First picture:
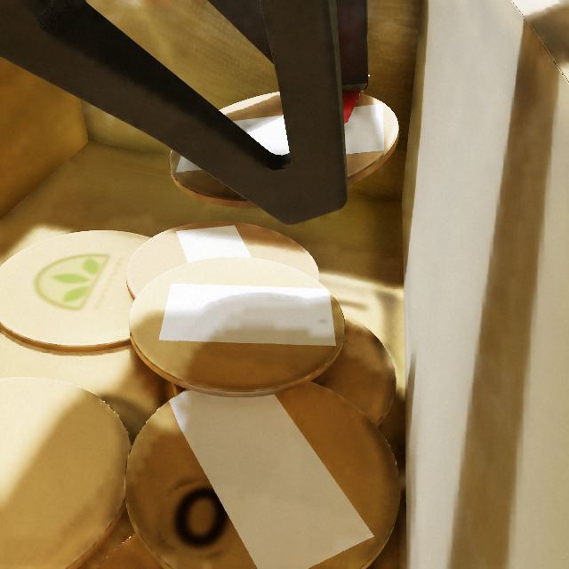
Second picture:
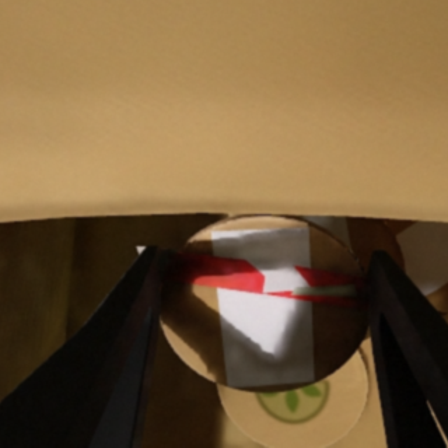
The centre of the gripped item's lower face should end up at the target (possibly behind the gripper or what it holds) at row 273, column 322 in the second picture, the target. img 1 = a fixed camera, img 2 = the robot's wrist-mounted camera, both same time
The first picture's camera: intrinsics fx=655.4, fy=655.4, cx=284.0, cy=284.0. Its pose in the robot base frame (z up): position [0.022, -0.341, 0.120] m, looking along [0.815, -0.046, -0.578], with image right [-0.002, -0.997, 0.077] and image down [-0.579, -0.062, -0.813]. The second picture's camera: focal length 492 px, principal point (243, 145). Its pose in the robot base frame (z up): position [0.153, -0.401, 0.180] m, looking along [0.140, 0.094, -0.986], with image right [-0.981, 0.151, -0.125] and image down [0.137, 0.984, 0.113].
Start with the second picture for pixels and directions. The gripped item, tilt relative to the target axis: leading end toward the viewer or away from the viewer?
Toward
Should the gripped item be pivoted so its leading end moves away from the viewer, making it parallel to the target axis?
Yes
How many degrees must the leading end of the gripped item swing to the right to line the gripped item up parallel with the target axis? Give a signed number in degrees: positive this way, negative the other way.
5.9
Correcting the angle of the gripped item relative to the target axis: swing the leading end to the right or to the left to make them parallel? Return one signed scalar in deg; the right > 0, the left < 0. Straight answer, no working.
5.9
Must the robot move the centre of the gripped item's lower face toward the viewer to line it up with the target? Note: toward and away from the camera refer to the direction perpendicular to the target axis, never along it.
No
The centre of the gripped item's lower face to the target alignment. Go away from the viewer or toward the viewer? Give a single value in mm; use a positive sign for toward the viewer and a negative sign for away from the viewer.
-5
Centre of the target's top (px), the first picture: (238, 314)
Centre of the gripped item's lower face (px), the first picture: (282, 144)
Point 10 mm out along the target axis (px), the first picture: (240, 282)
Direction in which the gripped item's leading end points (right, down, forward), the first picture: [0.17, 0.77, 0.62]
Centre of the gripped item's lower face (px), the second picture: (264, 306)
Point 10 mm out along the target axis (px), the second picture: (323, 285)
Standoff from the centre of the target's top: 41 mm
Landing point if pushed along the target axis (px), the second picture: (274, 255)
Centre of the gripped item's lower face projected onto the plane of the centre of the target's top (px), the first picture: (271, 282)
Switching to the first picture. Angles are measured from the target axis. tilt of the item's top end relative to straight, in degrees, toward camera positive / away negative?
+3.6°
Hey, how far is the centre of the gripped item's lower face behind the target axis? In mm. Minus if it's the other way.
15
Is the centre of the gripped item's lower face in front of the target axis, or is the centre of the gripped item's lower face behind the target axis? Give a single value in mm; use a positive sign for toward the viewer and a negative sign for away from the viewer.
-15
